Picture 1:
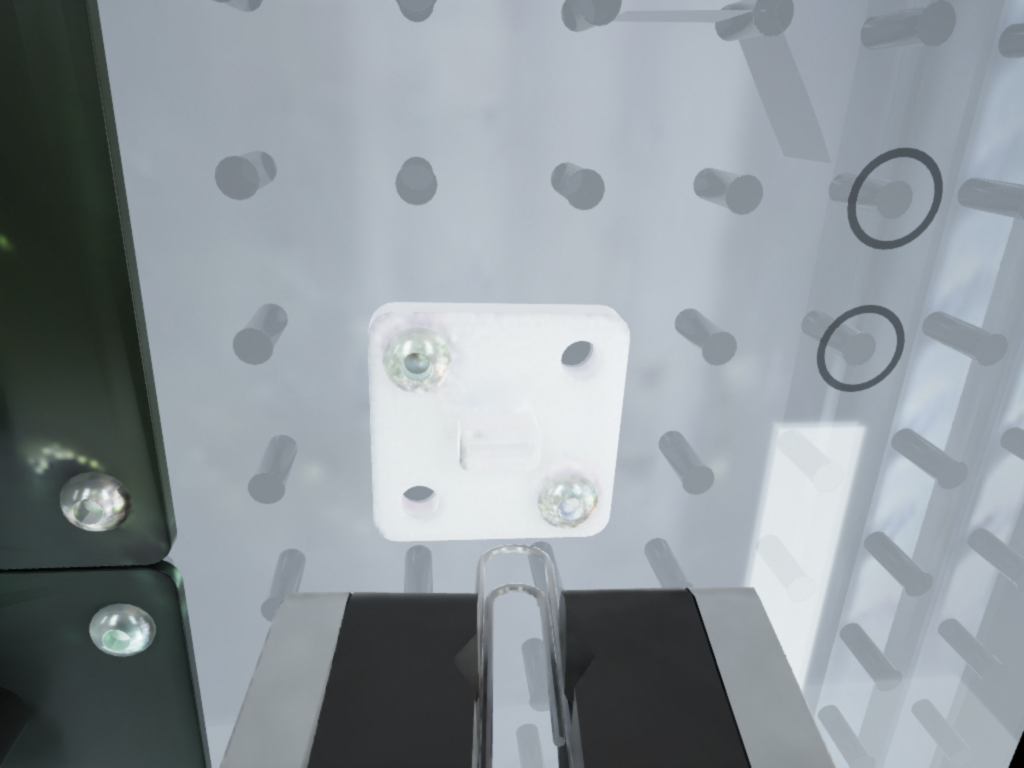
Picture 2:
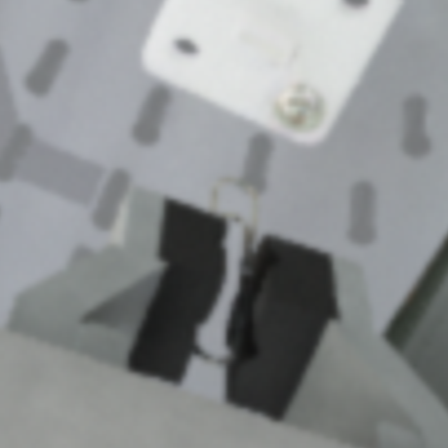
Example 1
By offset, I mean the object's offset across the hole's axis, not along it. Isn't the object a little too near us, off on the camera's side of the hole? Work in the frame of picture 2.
No
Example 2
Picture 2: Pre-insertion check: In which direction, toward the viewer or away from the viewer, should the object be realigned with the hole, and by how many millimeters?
Toward the viewer, 6.1 mm
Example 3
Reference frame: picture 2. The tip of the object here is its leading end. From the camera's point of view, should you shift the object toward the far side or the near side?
The near side
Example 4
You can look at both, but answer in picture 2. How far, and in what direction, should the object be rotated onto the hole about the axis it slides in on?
2 degrees clockwise
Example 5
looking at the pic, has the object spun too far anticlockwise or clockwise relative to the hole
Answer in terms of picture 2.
anticlockwise
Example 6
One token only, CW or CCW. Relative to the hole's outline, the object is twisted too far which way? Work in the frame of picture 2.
CCW
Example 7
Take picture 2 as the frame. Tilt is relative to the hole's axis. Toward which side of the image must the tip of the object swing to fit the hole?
Right
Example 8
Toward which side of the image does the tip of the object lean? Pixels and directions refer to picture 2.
Left
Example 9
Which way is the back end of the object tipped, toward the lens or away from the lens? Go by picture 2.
Away from the lens
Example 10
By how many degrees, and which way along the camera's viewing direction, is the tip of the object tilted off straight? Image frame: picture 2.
7° toward the camera
